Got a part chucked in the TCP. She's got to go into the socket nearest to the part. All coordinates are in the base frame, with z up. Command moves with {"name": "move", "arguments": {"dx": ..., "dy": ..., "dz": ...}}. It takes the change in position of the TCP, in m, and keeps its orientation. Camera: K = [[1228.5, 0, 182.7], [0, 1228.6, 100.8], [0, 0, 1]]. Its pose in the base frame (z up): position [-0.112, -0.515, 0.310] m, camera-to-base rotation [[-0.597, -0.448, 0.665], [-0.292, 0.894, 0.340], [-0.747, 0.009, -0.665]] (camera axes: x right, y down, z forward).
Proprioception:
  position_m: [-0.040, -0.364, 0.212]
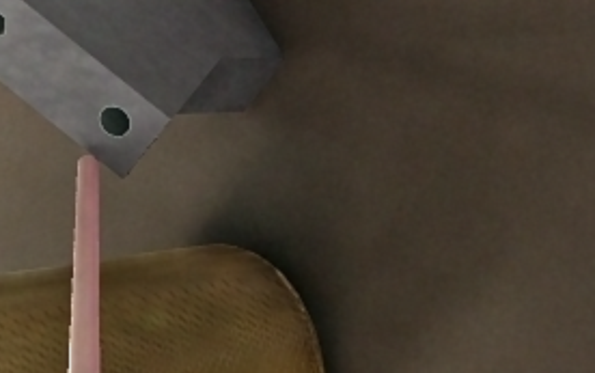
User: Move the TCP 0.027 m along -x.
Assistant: {"name": "move", "arguments": {"dx": -0.027, "dy": 0.000, "dz": 0.000}}

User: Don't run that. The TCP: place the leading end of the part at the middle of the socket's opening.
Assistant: {"name": "move", "arguments": {"dx": -0.002, "dy": -0.013, "dz": -0.003}}
